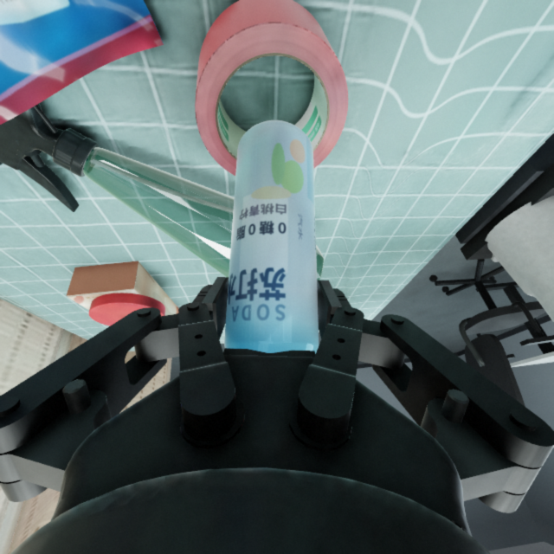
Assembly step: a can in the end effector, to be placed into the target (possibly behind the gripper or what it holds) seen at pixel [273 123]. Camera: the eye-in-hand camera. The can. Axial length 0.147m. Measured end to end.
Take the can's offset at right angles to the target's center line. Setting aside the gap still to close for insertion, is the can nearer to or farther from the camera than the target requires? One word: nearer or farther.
farther

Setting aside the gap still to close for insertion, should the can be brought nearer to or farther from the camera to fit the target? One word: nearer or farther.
nearer

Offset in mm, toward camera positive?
-10.3 mm

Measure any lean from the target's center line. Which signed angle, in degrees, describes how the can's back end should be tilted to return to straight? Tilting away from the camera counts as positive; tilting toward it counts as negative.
-13°

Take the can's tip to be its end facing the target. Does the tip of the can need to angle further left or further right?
Further left
